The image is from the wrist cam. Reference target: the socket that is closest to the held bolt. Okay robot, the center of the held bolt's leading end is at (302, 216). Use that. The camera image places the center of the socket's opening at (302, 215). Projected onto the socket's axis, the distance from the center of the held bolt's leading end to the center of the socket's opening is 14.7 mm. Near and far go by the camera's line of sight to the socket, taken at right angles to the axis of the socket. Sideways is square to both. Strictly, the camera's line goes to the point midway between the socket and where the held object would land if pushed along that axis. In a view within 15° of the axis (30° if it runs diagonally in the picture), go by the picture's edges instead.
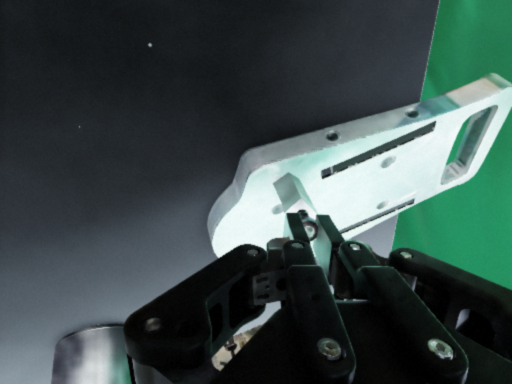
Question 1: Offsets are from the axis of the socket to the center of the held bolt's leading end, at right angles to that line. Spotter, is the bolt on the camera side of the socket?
Yes
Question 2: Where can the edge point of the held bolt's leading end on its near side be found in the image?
(300, 211)
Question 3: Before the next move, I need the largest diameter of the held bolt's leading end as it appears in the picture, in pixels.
13 px
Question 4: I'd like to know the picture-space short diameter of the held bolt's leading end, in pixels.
12 px
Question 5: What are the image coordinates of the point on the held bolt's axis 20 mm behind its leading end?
(307, 229)
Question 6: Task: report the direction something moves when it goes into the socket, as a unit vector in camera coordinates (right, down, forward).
[0.01, -0.27, 0.96]
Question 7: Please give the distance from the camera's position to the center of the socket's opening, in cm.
20.1 cm
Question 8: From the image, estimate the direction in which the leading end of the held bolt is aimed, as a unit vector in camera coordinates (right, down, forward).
[0.02, -0.25, 0.97]
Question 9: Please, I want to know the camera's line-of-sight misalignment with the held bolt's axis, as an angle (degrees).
21°
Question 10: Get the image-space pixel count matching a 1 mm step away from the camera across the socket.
1.4
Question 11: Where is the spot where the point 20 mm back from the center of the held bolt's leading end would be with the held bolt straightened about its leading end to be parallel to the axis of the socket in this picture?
(307, 229)
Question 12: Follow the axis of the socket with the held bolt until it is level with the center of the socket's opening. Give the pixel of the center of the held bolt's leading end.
(299, 209)
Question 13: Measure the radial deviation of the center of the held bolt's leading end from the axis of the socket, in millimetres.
4.7 mm
